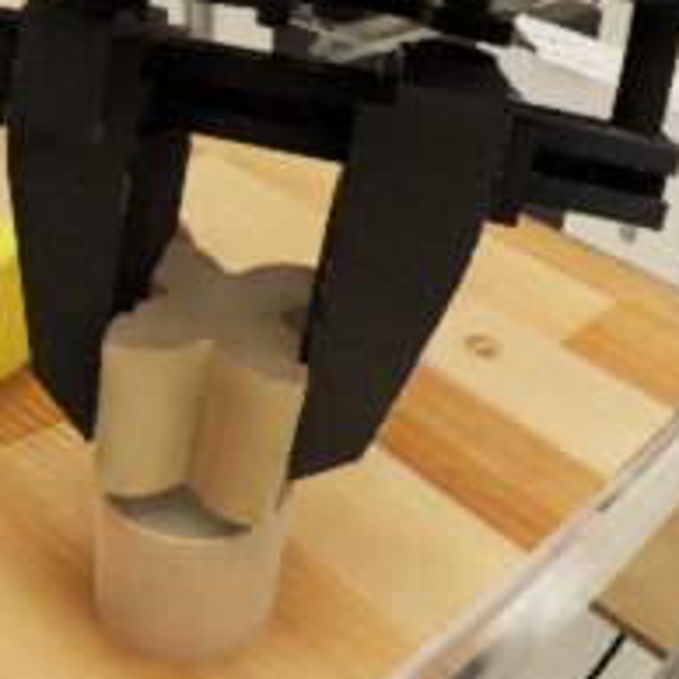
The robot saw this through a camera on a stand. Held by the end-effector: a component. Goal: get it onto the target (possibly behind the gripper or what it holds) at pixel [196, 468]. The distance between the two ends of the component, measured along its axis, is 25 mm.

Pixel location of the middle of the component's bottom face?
(196, 448)

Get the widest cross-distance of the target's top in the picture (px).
198

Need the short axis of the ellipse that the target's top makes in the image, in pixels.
137

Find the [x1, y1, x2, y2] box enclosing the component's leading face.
[87, 374, 292, 531]

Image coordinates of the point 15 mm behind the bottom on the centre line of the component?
(211, 367)

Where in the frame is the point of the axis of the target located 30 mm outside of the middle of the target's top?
(208, 296)

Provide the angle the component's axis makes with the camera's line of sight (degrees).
44.8

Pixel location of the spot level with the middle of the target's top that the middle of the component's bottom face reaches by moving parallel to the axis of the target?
(194, 477)

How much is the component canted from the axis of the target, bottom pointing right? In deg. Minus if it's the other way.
-4.4

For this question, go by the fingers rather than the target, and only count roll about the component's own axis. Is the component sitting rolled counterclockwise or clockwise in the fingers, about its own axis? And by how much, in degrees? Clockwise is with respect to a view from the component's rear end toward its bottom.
2.4° counterclockwise

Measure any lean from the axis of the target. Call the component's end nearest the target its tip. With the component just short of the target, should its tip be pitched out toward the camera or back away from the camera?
Out toward the camera

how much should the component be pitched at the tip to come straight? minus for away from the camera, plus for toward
+2.6°

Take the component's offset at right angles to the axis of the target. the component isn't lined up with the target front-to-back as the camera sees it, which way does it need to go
back, away from the camera

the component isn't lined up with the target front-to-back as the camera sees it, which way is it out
forward, toward the camera

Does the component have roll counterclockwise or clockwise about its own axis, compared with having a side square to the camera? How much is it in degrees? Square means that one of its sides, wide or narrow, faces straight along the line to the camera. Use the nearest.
4.6° clockwise

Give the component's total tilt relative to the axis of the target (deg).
5.1
